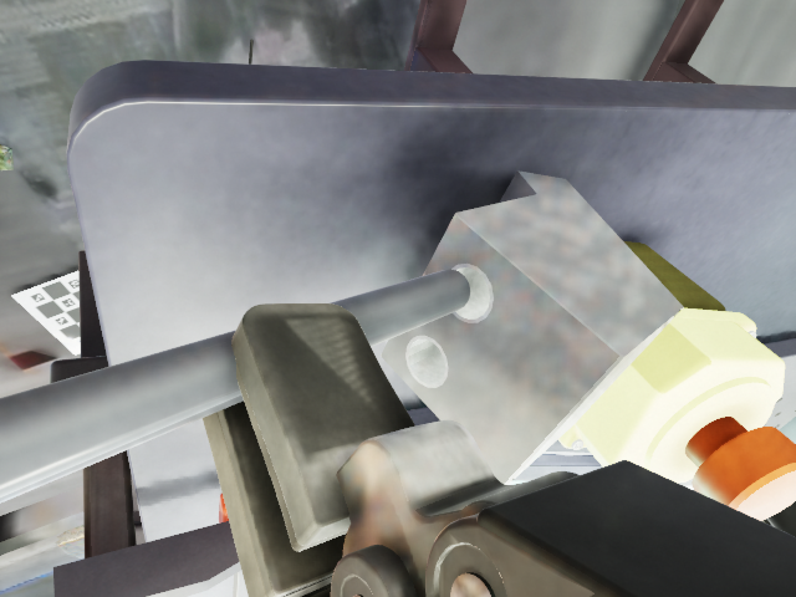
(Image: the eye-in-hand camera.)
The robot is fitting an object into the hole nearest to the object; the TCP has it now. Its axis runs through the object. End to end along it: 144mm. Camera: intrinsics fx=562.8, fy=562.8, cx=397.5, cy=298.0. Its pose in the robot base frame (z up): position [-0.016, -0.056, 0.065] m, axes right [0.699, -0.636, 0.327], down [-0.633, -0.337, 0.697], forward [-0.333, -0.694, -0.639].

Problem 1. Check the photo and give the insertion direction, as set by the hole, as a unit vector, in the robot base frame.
[0.38, -0.83, -0.41]
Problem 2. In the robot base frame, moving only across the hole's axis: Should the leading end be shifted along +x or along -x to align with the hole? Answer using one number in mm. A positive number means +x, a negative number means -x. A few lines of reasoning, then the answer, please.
Move down in the image ≈ 2.3 mm, along [-0.32, -0.53, 0.79]
Move farther from the camera ≈ 0.6 mm, along [-0.87, -0.17, -0.46]
x: 2.3 × -0.32 + 0.6 × -0.87 = -1.3 mm
Answer: -1.3
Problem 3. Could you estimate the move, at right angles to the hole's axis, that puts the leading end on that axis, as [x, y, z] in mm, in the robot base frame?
[-1.2, -1.3, 1.6]
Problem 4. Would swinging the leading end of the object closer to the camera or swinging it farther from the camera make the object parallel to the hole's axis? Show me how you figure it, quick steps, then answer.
Leading end at [455, 289]
50 mm back along its center line: [329, 335]
If it were straight, that would be at [307, 346]
The difference has a component of 22.2 px closer to the camera
At about 3.05 px/mm, that's 22.2 / 3.05 = 7.3 mm
Its back end leans asin(7.3 / 50) = 8° that way, so its leading end points farther from the camera
Answer: closer
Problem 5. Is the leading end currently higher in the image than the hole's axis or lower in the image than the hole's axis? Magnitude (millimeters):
higher, 2.3 mm
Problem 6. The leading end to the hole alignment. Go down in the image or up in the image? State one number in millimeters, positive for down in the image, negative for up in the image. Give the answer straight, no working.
2.3
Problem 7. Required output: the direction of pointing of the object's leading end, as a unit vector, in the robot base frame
[0.25, -0.85, -0.46]
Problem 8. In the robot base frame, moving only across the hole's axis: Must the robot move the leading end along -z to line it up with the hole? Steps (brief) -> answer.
Move down in the image ≈ 2.3 mm, along [-0.32, -0.53, 0.79]
Move farther from the camera ≈ 0.6 mm, along [-0.87, -0.17, -0.46]
z: 2.3 × 0.79 + 0.6 × -0.46 = 1.5 mm
Answer: no
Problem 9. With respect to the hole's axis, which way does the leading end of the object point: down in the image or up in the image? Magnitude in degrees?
down, 1 degree
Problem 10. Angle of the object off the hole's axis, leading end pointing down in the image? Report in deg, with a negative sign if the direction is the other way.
1
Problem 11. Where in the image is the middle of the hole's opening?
[467, 293]
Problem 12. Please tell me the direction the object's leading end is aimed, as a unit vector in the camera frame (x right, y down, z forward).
[0.56, -0.19, 0.80]
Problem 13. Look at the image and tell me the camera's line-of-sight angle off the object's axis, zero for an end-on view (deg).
31 degrees
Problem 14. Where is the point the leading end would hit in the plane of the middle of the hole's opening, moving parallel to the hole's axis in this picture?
[465, 285]
